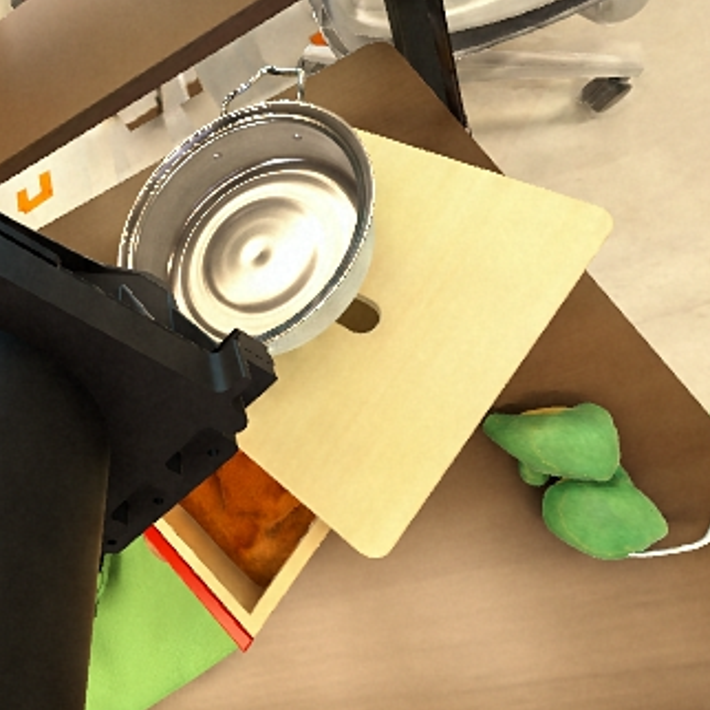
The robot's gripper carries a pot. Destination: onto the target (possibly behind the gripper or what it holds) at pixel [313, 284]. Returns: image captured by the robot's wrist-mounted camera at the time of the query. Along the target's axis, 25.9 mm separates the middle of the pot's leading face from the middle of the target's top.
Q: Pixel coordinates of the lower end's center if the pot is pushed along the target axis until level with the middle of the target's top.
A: (269, 275)

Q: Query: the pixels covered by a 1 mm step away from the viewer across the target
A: 2.2

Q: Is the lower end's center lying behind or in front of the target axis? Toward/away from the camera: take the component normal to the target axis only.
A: behind

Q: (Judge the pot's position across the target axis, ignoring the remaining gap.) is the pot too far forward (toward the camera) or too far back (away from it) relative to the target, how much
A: too far back, 11.2 mm

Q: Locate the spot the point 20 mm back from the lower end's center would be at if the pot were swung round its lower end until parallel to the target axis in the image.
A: (247, 234)

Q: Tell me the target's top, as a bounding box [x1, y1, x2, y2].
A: [104, 99, 626, 569]

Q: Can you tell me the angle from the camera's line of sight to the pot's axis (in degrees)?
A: 37

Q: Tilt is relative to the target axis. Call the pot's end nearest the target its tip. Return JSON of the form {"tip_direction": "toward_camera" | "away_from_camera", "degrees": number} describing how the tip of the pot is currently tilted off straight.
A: {"tip_direction": "toward_camera", "degrees": 9}

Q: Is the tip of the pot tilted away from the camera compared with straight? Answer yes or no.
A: no

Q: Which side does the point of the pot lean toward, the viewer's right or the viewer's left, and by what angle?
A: The viewer's right, 11°

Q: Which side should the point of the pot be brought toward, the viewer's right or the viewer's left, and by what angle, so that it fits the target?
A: The viewer's left, 11°

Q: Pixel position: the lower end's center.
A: (258, 254)

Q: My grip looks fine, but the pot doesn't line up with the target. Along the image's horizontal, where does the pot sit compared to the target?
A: To the left of it.
